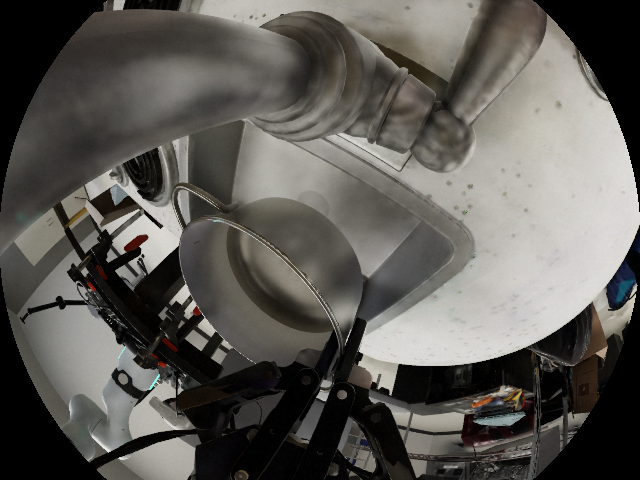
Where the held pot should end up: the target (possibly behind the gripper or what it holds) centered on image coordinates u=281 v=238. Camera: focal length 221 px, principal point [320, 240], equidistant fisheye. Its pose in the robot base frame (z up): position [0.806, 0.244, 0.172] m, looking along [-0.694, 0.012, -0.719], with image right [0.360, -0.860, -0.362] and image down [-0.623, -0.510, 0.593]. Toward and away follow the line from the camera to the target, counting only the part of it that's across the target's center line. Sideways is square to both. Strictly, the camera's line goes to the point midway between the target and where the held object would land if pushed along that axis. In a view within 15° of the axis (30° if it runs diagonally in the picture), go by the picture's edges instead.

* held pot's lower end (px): [293, 266]
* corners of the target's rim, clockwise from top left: [191, 100], [462, 249], [352, 332], [191, 232]
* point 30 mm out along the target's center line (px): [262, 262]
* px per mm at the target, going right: 1.2
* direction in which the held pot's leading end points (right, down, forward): [0.42, -0.42, 0.80]
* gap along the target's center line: 14 mm
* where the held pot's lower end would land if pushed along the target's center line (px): [301, 254]
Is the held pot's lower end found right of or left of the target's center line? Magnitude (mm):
right, 21 mm
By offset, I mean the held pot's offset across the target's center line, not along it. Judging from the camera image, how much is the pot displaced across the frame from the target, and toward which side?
21 mm toward the right
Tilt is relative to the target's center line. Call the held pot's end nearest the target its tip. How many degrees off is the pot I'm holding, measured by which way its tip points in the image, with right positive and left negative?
9°
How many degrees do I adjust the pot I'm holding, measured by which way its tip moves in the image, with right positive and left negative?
-9°
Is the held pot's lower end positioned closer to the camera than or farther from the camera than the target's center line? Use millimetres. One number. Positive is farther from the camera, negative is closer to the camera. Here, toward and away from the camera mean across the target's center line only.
2
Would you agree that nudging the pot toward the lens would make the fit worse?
No
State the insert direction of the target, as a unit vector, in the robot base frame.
[0.00, 0.00, -1.00]
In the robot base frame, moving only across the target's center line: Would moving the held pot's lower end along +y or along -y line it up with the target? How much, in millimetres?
+y, 21 mm
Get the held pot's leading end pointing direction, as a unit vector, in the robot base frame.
[-0.14, -0.14, -0.98]
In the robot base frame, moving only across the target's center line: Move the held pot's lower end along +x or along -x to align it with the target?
+x
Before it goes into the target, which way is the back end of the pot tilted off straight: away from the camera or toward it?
The back end is tilted 7° toward the camera.
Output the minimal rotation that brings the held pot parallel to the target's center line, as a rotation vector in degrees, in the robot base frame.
[8, -8, 0]
